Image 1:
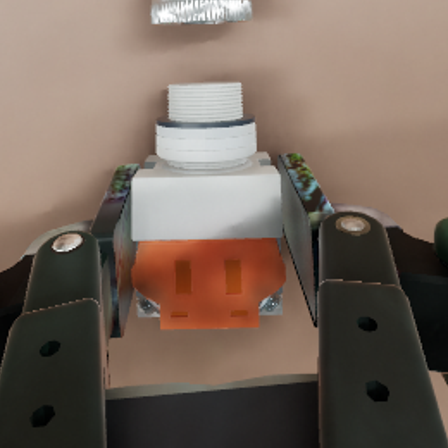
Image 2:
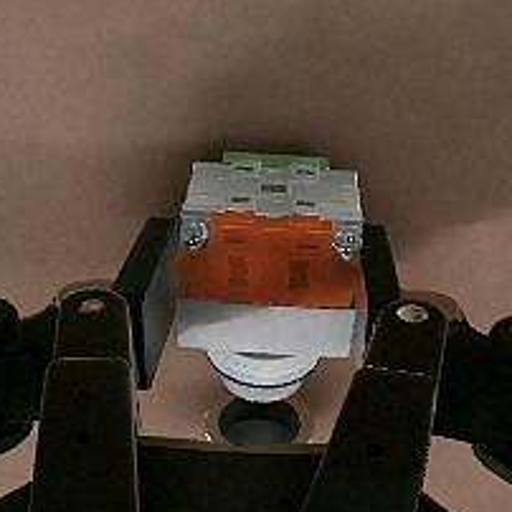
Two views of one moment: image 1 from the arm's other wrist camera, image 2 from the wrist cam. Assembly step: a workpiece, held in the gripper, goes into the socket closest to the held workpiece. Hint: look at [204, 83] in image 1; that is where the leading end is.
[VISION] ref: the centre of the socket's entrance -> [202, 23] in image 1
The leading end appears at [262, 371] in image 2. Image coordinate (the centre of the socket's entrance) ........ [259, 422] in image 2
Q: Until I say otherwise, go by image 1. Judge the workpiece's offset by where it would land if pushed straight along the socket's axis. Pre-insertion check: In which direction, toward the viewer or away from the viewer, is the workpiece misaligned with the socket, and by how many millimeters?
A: Away from the viewer, 1.8 mm
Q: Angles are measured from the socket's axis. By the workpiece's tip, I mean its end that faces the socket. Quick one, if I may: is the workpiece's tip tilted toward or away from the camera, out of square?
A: Away
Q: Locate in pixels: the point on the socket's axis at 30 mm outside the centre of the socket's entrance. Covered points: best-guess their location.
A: [206, 131]
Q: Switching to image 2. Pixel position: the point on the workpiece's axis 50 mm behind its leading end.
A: [272, 208]
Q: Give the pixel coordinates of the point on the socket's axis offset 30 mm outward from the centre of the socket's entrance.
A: [263, 337]
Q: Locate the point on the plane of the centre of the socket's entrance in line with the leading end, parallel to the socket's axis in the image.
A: [259, 417]
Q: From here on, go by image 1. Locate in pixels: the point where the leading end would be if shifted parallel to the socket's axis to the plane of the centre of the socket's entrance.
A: [202, 23]
